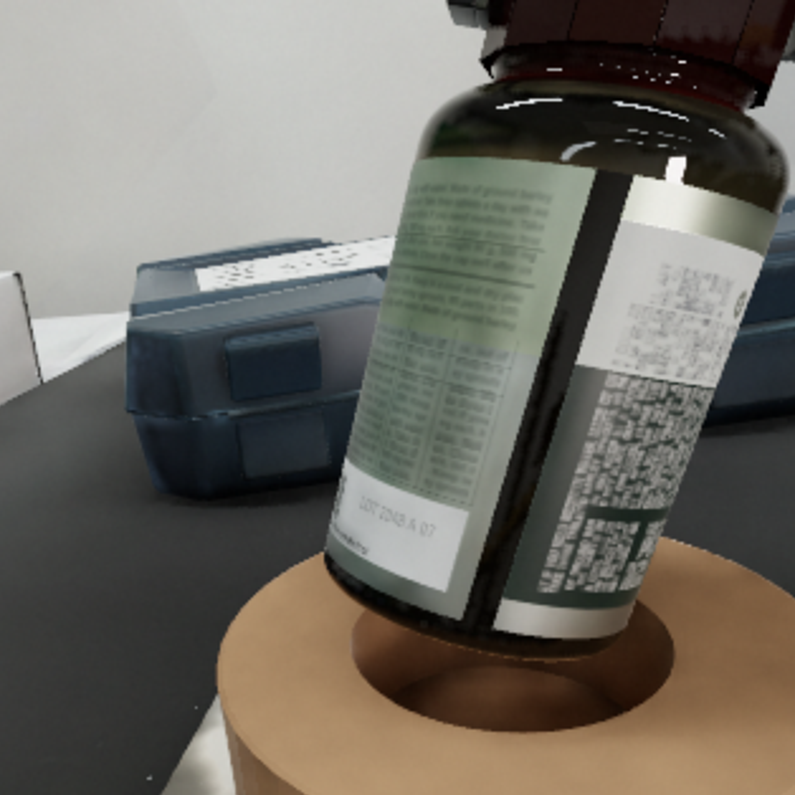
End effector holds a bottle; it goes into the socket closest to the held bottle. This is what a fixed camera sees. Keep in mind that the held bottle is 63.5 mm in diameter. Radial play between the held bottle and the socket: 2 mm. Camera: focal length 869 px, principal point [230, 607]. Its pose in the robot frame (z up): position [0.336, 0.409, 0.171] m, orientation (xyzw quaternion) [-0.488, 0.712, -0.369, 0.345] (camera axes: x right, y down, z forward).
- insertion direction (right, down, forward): [0.13, 0.86, 0.49]
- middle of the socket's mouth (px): [504, 637]

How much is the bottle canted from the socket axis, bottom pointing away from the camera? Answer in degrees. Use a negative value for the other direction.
-12
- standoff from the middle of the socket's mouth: 10 mm
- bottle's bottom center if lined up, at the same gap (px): [505, 598]

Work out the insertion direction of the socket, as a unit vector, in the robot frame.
[0.00, 0.00, -1.00]
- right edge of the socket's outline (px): [672, 640]
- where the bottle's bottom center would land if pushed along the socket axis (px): [463, 641]
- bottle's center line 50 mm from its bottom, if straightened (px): [463, 372]

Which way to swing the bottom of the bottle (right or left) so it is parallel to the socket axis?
right

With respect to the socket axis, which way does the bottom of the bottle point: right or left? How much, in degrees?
left, 15°

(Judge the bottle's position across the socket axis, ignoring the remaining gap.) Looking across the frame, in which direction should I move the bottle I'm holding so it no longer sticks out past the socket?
To the right.
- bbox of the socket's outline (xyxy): [351, 565, 673, 732]
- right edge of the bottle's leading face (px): [607, 639]
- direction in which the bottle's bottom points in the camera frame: [-0.18, 0.91, 0.36]

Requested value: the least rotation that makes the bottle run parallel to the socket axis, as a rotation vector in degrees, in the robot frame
[-19, -2, 0]
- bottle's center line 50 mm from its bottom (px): [533, 367]
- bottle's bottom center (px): [463, 602]
